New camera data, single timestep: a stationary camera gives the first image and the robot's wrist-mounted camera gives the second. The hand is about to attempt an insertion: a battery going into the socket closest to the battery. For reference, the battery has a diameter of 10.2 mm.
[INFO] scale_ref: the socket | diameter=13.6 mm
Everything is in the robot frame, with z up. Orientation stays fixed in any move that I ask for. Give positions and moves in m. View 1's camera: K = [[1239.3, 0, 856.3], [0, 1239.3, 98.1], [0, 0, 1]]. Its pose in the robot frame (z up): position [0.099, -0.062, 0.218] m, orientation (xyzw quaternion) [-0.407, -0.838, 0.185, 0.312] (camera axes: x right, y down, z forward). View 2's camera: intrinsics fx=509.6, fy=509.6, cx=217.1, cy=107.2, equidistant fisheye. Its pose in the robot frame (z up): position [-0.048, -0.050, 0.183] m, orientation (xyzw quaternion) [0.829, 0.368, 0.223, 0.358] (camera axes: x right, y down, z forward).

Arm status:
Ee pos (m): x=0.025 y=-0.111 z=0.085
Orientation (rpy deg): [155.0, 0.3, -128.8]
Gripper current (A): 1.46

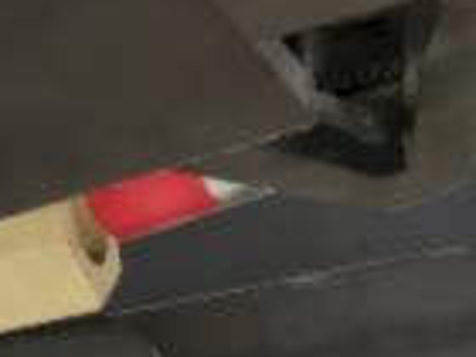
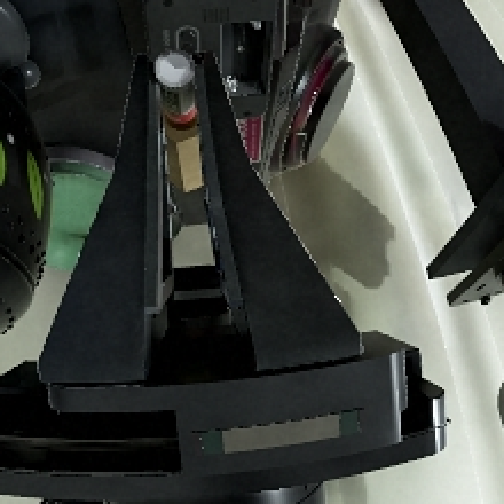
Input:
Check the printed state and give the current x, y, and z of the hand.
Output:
x=0.025 y=-0.111 z=0.085

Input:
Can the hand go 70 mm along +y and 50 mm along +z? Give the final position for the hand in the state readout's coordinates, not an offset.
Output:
x=0.025 y=-0.041 z=0.135

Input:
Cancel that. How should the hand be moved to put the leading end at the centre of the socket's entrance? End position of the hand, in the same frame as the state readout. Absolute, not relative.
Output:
x=0.026 y=-0.111 z=0.085
